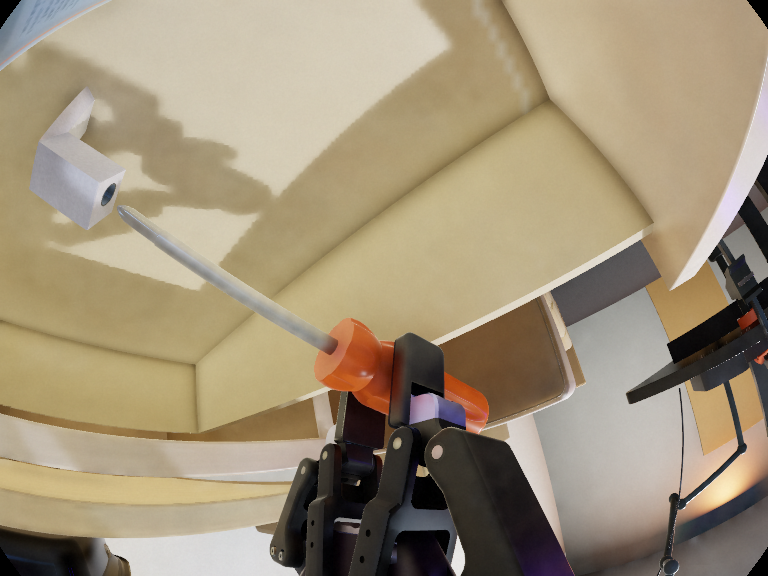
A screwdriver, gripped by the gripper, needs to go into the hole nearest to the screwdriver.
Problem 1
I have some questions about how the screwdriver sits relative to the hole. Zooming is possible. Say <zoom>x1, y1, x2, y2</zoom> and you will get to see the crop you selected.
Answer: <zoom>30, 140, 180, 290</zoom>
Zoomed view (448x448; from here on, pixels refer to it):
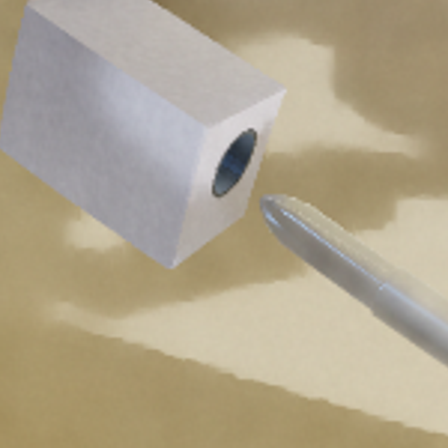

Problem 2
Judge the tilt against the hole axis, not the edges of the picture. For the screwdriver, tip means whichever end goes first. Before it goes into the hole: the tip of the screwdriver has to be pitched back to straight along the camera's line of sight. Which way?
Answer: Toward the lens

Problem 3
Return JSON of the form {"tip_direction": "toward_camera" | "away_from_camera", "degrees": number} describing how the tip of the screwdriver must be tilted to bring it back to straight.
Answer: {"tip_direction": "toward_camera", "degrees": 4}

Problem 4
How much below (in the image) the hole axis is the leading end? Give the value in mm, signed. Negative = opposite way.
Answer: 2

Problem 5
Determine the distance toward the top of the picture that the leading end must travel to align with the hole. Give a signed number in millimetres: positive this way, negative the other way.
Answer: 2

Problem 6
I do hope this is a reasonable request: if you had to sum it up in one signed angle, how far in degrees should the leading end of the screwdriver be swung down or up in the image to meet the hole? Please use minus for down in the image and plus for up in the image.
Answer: -4°

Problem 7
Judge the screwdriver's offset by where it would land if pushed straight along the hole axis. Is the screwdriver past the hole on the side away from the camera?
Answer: No

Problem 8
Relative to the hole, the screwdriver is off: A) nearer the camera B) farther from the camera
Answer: A

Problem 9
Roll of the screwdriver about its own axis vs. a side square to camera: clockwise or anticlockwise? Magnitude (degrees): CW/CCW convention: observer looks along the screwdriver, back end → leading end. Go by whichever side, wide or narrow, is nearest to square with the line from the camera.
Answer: Can't tell exactly from this view: probably between 18 deg anticlockwise and 47 deg anticlockwise. A closer look or another angle would help.
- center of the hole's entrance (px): (234, 163)
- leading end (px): (262, 199)
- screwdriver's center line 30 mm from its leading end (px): (439, 328)
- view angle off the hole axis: 67 deg
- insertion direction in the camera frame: [-0.75, -0.46, -0.47]
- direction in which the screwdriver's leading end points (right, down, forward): [-0.76, -0.52, -0.39]
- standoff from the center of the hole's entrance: 9 mm
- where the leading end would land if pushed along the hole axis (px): (212, 166)
